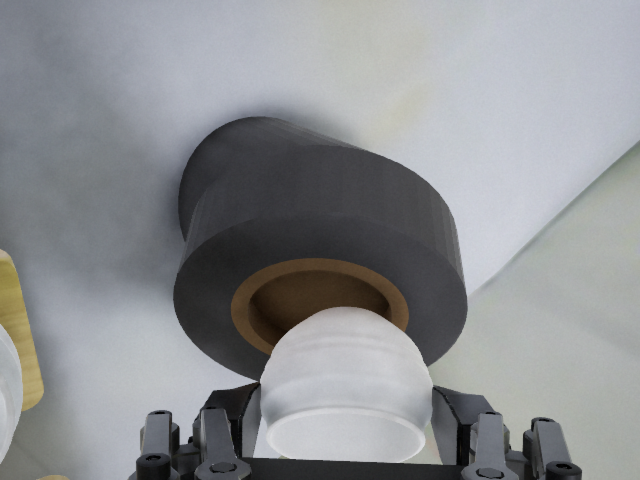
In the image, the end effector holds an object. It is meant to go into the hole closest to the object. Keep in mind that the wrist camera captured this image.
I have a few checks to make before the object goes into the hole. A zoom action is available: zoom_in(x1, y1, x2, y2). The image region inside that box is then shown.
zoom_in(150, 150, 480, 480)
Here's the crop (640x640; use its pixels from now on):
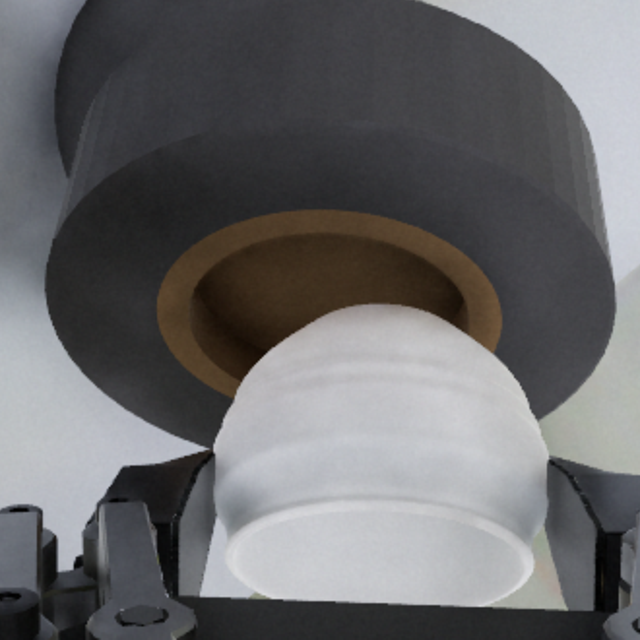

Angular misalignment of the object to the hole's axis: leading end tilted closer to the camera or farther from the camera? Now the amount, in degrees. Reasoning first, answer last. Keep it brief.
Leading end at (382, 344)
30 mm back along its center line: (379, 488)
If it were straight, that would be at (379, 480)
The difference has a component of 8.4 px farther from the camera
At about 2.84 px/mm, that's 8.4 / 2.84 = 3.0 mm
Its back end leans asin(3.0 / 30) = 6° that way, so its leading end points closer to the camera
So: closer, 6°

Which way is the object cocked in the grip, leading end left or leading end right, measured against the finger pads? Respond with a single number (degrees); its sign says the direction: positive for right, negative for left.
1

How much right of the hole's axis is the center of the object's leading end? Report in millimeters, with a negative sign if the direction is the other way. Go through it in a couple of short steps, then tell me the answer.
Leading end at (382, 344), hole at (328, 325)
Gap along the axis ≈ 4.6 mm
Pushed straight in, it lands at (382, 325)
Its miss has a component of 53.7 px right
Scale that way ≈ 5.02 px/mm
Offset = 53.7 / 5.02 = 10.7 mm
So: 10.7

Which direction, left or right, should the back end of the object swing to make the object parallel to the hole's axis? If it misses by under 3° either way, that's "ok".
ok

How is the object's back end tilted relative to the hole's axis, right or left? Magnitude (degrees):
0°
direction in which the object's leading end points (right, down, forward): [0.04, -0.79, 0.62]
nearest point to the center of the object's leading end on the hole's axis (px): (327, 343)
